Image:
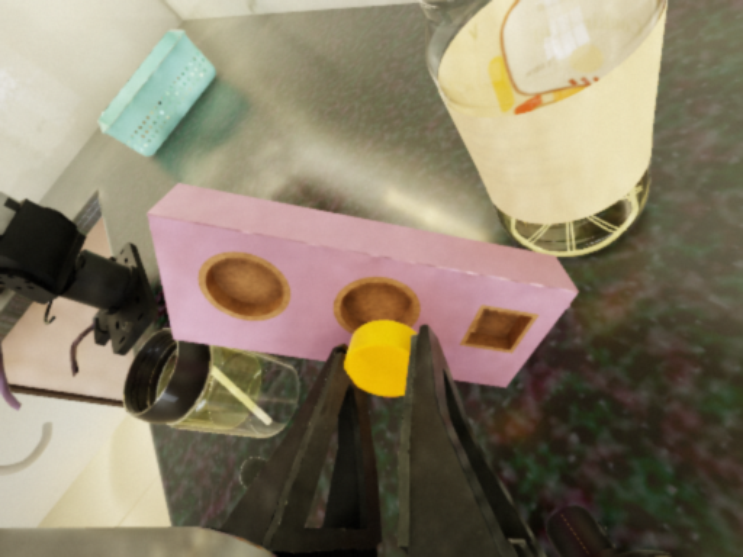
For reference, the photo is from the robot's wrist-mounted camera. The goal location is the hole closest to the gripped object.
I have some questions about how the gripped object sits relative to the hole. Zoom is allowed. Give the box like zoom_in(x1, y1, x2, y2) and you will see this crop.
zoom_in(300, 220, 460, 380)
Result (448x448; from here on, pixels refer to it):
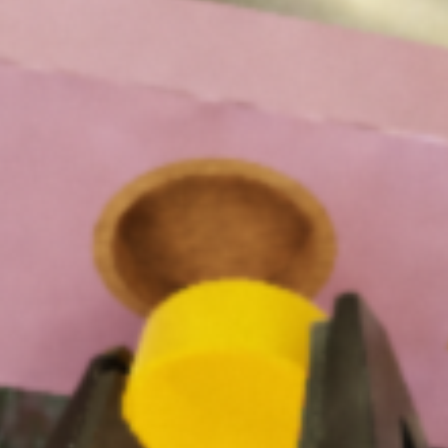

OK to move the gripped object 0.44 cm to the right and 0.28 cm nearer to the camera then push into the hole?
No. That move goes the wrong way. Tilt the gripped object's back end 8° to the right and 2° further from the camera, pivoting on its leading end. Move the gripped object 0.44 cm to the left and 0.28 cm nearer to the camera. Then slide it straight in.

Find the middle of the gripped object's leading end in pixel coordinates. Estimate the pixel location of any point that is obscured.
(245, 351)

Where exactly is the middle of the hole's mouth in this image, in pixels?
(214, 253)

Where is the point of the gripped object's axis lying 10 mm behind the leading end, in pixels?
(236, 409)

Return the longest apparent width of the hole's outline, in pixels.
207

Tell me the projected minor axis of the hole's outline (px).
149

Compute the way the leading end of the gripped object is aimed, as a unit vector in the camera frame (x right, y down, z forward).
[0.16, -0.59, 0.79]

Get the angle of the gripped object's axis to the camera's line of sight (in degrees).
48

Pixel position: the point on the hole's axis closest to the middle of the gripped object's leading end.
(213, 338)

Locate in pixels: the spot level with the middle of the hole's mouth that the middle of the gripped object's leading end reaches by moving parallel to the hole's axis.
(243, 266)

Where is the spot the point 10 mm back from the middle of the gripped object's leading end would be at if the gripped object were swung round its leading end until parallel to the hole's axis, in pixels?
(247, 411)
